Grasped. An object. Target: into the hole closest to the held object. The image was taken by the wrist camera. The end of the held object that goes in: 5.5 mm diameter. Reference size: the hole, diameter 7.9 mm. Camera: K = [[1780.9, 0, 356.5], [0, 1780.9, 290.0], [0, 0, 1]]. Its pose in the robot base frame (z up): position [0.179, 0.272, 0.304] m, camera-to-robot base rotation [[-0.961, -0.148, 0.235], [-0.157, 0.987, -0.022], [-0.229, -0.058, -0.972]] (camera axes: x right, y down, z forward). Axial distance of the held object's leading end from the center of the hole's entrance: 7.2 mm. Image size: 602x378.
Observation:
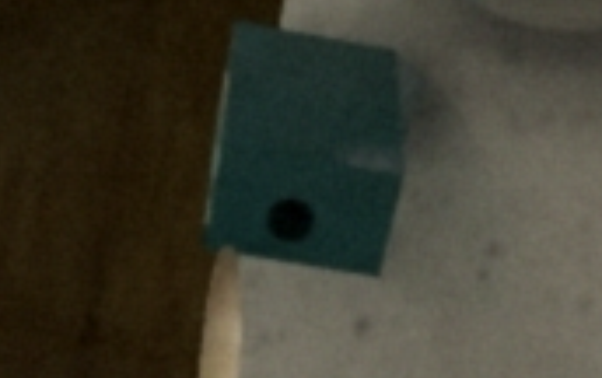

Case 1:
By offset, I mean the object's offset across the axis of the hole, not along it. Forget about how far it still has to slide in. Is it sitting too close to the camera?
No

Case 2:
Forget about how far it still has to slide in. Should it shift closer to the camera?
Yes

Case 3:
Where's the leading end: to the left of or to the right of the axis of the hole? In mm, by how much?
9.8 mm left

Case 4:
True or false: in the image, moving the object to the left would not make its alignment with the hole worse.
False

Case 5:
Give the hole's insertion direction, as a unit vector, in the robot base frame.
[0.29, -0.54, -0.79]

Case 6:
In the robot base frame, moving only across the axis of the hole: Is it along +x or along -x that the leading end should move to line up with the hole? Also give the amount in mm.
9.6 mm -x

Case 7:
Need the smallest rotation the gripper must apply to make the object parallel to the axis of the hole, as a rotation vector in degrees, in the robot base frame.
[0, 1, 0]

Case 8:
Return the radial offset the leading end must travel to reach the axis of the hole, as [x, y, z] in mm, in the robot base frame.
[-9.6, -2.8, -1.6]
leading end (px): [227, 251]
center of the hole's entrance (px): [290, 220]
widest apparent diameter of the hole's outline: 49 px
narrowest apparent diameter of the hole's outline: 42 px
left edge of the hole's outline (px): [266, 218]
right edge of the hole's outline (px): [315, 222]
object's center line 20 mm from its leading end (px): [222, 319]
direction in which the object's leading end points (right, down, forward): [-0.02, -0.54, 0.84]
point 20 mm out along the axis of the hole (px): [288, 285]
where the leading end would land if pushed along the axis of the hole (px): [229, 228]
